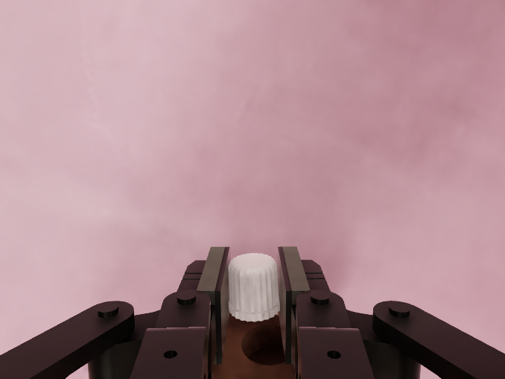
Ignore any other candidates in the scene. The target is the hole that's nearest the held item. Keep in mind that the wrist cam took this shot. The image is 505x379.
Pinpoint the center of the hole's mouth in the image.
(269, 343)
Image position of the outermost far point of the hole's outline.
(267, 324)
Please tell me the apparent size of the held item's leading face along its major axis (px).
52 px
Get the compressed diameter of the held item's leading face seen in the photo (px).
26 px
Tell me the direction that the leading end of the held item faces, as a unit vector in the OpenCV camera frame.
[0.05, 0.98, 0.18]
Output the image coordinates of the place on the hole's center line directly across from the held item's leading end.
(268, 321)
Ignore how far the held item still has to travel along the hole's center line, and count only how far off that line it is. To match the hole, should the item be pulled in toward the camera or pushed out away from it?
Pulled in
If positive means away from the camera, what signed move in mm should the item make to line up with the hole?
-6.7 mm
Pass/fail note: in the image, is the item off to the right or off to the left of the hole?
Off to the left
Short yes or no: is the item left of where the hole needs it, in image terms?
Yes
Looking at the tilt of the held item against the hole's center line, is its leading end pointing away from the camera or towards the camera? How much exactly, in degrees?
towards, 10 degrees
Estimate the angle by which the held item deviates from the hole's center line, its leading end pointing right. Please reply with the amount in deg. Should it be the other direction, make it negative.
+1
